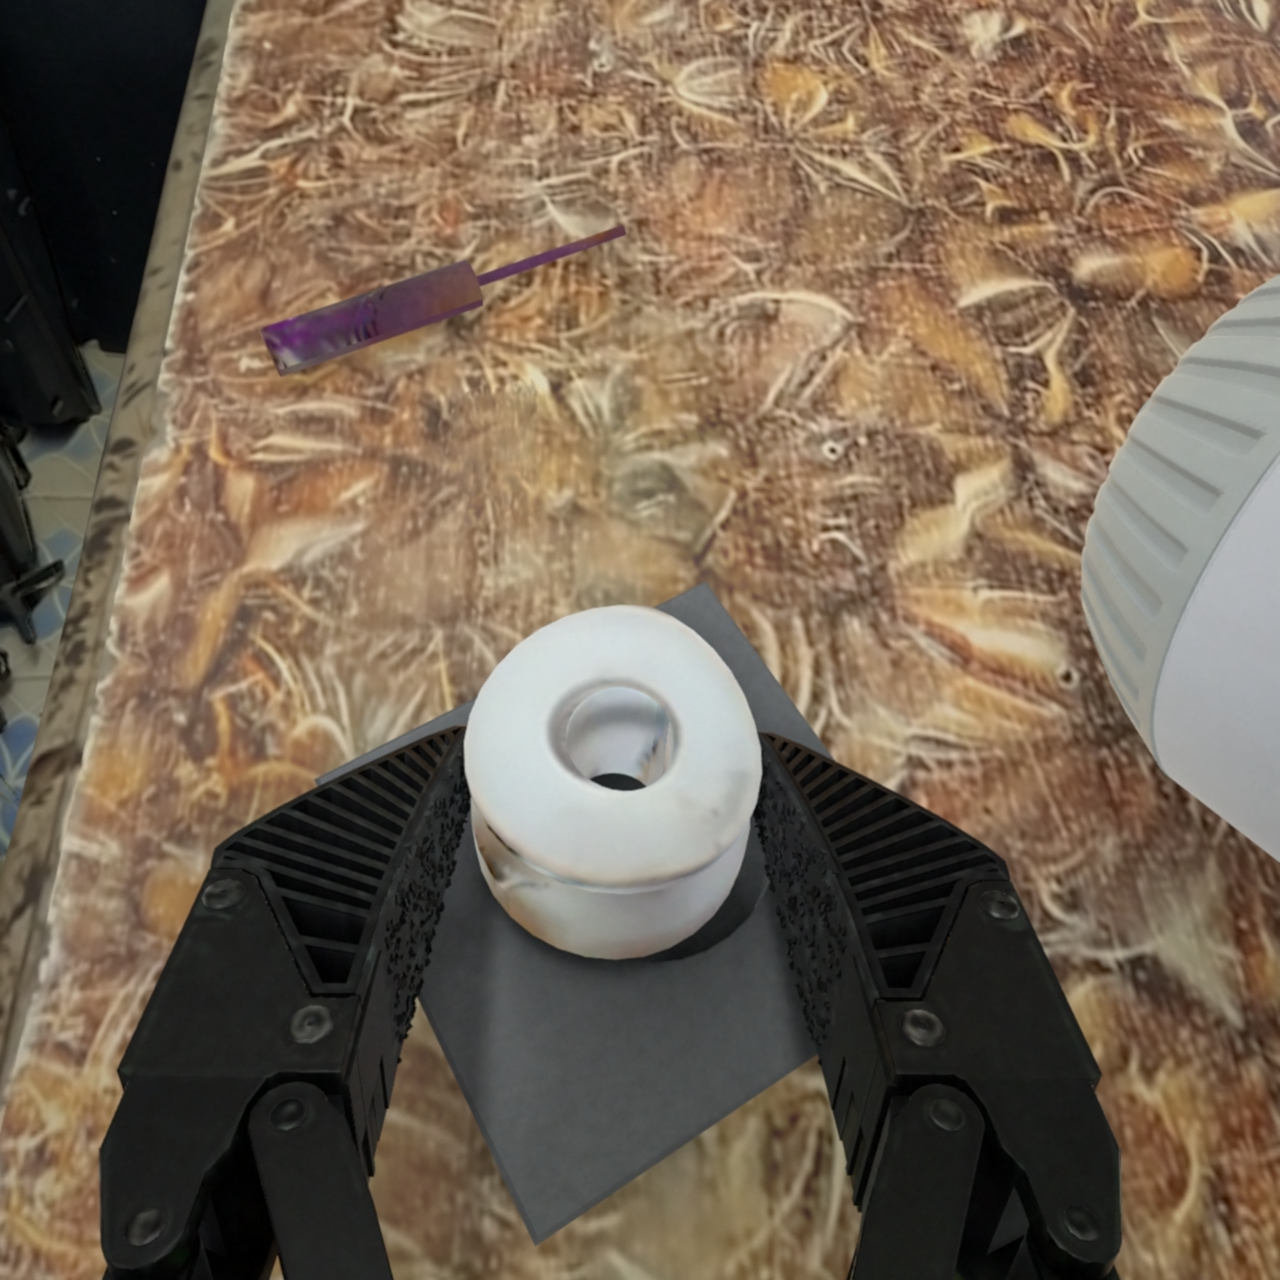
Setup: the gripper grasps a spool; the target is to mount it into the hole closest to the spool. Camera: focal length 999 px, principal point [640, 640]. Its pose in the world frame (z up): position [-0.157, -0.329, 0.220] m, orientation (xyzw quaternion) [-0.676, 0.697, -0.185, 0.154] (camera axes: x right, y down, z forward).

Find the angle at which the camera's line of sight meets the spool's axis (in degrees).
27°
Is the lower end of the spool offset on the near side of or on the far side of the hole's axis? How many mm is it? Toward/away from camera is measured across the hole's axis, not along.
Near side, 2.5 mm
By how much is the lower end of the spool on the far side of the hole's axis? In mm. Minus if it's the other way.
-2.5
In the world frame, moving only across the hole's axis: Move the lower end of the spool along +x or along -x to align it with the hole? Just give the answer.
+x
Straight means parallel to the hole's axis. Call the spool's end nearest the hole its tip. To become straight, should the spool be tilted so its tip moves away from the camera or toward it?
It should be tilted so its tip moves away from the camera.
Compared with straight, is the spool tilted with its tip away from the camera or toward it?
It's tilted with its tip toward the camera.
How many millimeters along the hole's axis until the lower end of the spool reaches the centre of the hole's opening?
5.4 mm
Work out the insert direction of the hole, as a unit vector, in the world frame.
[0.00, 0.00, -1.00]
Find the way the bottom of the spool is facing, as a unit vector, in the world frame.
[-0.15, 0.03, -0.99]
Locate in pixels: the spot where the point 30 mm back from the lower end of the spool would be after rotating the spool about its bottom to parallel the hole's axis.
[617, 759]
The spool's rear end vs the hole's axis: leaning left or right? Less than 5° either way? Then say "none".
none
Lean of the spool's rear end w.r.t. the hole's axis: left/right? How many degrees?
0°
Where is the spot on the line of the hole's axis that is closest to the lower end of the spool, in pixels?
[653, 807]
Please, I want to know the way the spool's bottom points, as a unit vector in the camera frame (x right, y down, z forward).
[-0.06, 0.60, 0.80]
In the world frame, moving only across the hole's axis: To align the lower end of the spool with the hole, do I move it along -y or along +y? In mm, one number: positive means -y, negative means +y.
7.3
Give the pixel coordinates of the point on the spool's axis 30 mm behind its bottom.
[621, 734]
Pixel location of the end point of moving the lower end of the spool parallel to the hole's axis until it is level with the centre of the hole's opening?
[614, 825]
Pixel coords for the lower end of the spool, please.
[615, 816]
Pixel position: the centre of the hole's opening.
[651, 816]
